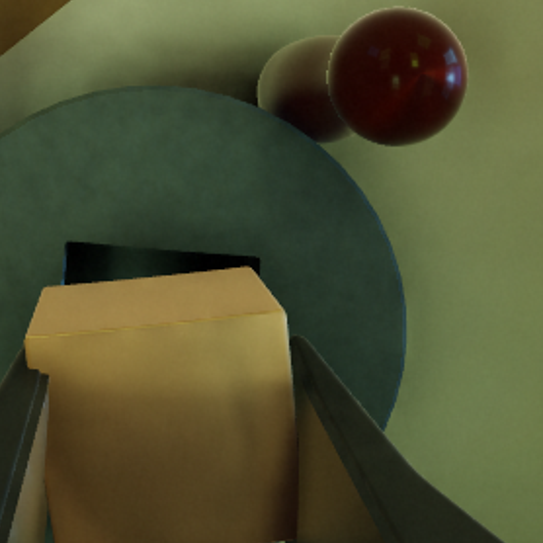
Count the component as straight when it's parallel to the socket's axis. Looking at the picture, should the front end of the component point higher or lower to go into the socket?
lower
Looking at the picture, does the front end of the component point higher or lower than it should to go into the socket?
higher
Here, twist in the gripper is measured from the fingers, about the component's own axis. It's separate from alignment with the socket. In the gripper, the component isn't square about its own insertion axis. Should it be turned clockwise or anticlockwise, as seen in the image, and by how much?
clockwise, 9°
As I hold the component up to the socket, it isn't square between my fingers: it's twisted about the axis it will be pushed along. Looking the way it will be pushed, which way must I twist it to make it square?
Clockwise
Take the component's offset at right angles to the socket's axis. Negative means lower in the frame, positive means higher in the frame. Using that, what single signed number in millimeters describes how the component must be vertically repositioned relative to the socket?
+1.8 mm
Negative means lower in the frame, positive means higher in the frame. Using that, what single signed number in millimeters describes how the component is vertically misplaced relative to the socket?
-1.8 mm
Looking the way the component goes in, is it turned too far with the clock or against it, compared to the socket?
Against it
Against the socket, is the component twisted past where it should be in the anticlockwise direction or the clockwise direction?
anticlockwise
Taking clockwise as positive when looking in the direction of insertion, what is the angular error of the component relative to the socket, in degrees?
-11°
